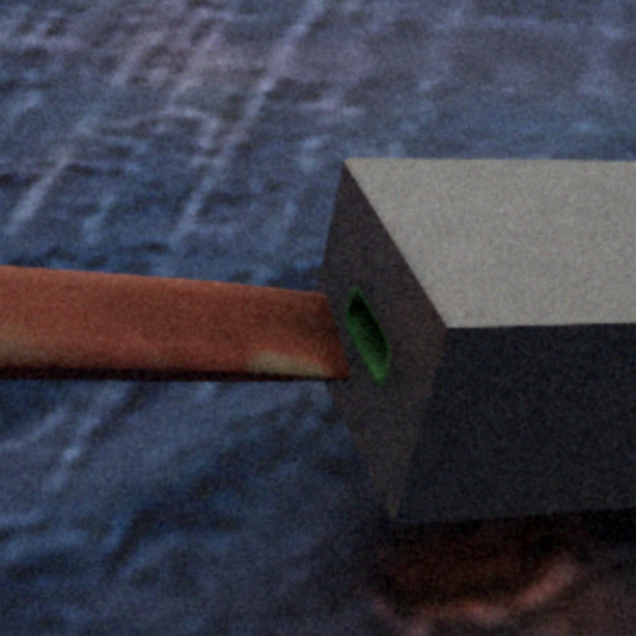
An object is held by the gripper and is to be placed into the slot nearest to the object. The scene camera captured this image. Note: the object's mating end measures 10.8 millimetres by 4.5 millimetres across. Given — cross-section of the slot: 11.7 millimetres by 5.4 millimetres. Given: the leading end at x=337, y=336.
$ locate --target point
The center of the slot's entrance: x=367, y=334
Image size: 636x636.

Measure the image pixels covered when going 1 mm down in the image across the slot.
9.1
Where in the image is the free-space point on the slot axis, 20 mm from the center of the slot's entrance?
x=191, y=339
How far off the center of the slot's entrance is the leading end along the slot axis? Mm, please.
5 mm
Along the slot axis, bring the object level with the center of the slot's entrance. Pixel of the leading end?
x=379, y=335
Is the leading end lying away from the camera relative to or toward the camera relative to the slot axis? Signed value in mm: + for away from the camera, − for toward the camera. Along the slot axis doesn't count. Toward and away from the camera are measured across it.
-4
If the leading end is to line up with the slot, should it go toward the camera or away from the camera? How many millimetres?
Away, 4 mm
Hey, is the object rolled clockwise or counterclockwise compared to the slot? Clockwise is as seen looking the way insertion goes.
Clockwise
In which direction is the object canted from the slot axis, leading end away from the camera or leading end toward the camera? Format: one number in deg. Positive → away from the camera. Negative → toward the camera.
16
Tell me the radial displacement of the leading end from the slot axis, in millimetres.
4 mm
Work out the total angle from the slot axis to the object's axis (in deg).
16°
